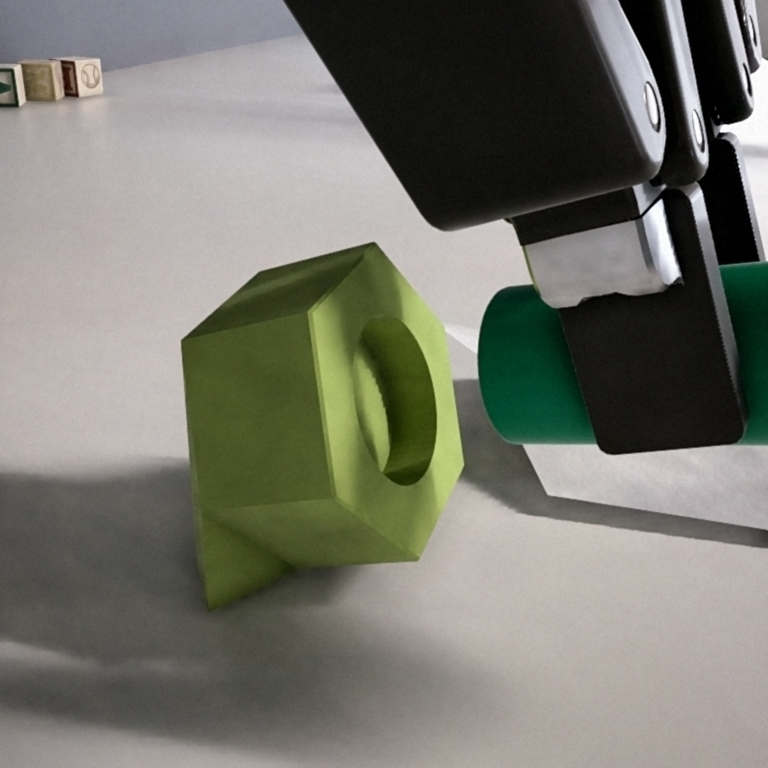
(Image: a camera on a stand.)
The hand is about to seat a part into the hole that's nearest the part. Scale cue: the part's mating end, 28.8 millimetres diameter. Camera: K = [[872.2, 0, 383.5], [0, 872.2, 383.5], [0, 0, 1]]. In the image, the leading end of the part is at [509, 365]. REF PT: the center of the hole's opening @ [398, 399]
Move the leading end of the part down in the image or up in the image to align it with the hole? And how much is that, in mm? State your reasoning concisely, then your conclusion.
Leading end at [509, 365], hole at [398, 399]
Gap along the axis ≈ 22.1 mm
Pushed straight in, it lands at [403, 383]
Its miss has a component of 14.9 px up in the image
Scale that way ≈ 5.17 px/mm
Offset = 14.9 / 5.17 = 2.9 mm
So: Down, 2.9 mm
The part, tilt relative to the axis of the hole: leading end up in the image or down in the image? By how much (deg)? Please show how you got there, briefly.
Leading end at [509, 365]
30 mm back along its center line: [677, 357]
If it were straight, that would be at [677, 337]
The difference has a component of 19.5 px down in the image
At about 6.03 px/mm, that's 19.5 / 6.03 = 3.2 mm
Its back end leans asin(3.2 / 30) = 6° that way, so its leading end points up in the image
So: Up, 6°
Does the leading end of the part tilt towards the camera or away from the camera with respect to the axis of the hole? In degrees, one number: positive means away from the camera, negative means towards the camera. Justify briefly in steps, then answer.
If it were straight, the part would be seen about 70° from end-on
It's seen about 66° from end-on
Its back end leans 70 - 66 = 4° towards the camera, so its leading end points away from the camera
So: 4
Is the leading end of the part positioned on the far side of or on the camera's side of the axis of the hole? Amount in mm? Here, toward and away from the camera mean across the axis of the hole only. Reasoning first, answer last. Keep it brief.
Leading end at [509, 365], hole at [398, 399]
Gap along the axis ≈ 22.1 mm
Pushed straight in, it lands at [403, 383]
Its miss has a component of 7.2 px away from the camera
Scale that way ≈ 2.37 px/mm
Offset = 7.2 / 2.37 = 3.0 mm
So: Far side, 3.0 mm
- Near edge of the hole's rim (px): [355, 407]
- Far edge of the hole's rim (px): [434, 392]
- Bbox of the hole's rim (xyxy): [352, 313, 436, 485]
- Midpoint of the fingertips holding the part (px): [693, 392]
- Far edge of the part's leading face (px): [538, 361]
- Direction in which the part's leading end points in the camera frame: [-0.85, 0.03, 0.53]
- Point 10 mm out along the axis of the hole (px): [445, 391]
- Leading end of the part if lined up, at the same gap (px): [505, 382]
